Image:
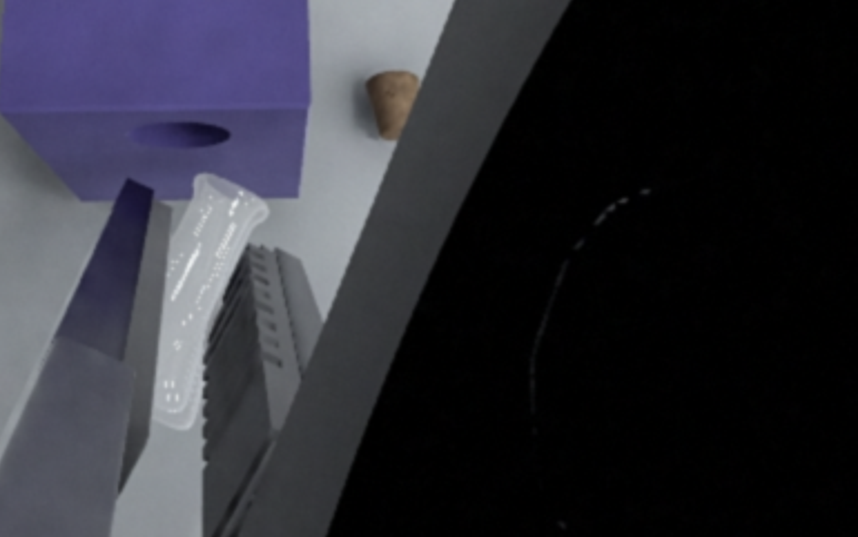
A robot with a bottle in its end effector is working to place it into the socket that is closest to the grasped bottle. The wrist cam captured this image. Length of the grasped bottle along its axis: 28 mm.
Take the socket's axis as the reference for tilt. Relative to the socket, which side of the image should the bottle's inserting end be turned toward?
Left
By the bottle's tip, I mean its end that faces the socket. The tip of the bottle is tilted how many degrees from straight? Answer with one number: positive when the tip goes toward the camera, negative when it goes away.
-3°
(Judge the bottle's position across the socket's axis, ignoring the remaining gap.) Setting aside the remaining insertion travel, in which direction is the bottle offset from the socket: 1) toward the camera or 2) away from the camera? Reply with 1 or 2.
2
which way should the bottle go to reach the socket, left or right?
left
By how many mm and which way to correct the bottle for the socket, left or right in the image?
6.7 mm left
